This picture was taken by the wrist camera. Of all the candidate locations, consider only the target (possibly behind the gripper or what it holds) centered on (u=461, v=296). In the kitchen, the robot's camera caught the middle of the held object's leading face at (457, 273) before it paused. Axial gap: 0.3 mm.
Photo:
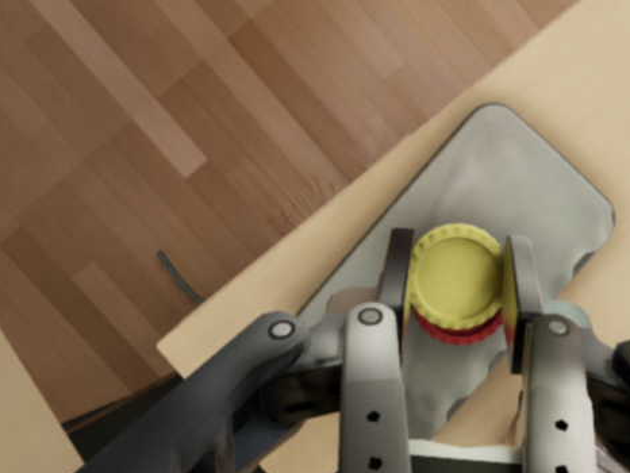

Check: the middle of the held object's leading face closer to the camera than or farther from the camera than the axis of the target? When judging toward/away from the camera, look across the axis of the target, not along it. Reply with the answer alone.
Closer
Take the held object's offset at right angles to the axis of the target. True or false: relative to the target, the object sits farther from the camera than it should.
False
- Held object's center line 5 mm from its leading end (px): (457, 278)
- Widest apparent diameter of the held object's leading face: 102 px
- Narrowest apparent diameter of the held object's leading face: 99 px
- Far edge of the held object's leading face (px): (462, 322)
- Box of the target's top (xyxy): [410, 247, 511, 345]
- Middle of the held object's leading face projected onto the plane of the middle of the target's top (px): (457, 272)
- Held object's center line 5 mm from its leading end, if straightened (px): (457, 278)
